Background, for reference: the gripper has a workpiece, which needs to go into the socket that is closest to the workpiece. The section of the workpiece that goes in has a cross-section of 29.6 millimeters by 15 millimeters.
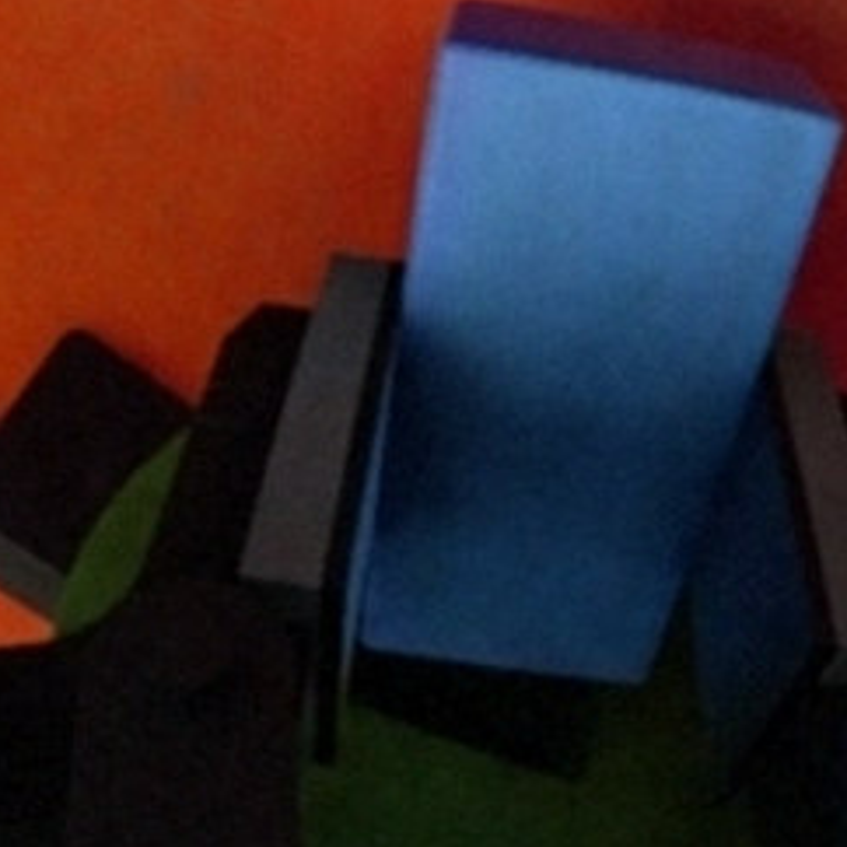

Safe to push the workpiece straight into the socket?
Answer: Not yet. Tilt the workpiece's tail end 9° right and 13° closer to the camera, pivoting on its leading end. Roll it 11° clockwise, as seen from its tail end. Move the workpiece 1.3 mm left and 2.3 mm closer to the camera. Then push it straight in.
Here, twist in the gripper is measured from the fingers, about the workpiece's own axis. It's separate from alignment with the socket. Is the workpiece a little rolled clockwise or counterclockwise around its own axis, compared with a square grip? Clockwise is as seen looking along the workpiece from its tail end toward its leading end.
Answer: clockwise
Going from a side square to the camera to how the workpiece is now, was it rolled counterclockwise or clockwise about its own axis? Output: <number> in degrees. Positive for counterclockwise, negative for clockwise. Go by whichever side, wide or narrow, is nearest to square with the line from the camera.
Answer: 7
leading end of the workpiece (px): [504, 620]
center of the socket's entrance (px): [467, 672]
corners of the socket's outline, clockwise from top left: [361, 561], [615, 657], [581, 786], [307, 684]
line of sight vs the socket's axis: 29°
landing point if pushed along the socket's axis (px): [485, 660]
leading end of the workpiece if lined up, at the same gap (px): [485, 632]
